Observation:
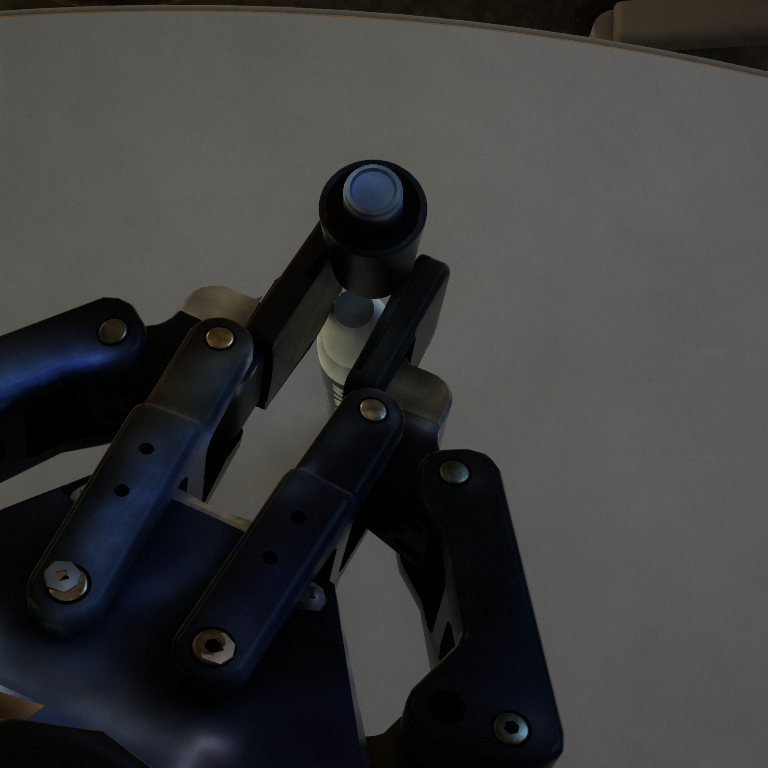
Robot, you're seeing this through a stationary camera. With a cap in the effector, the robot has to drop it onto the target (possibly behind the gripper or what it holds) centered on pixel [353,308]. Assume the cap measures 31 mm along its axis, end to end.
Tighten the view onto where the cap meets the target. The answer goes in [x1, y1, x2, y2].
[310, 170, 490, 350]
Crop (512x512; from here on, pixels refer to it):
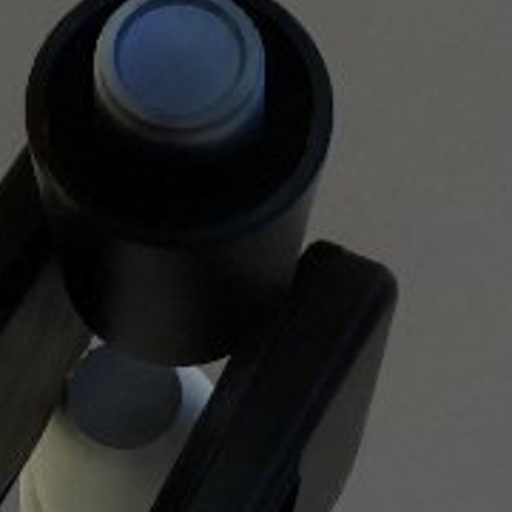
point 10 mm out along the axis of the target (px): [120, 348]
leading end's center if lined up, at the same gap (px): [118, 324]
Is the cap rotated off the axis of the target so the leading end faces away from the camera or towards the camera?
towards
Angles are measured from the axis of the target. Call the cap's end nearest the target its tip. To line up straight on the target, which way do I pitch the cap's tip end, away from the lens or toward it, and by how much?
Away from the lens, 5°
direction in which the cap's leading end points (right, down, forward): [-0.01, 0.34, 0.94]
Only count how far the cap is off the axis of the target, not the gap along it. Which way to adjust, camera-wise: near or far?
Near.
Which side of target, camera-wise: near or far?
Far.
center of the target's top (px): [124, 394]
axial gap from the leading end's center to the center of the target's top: 1.51 cm
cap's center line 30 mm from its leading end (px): [180, 58]
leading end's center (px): [177, 264]
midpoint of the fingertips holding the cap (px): [207, 279]
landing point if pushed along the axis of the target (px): [181, 337]
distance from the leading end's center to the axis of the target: 0.57 cm
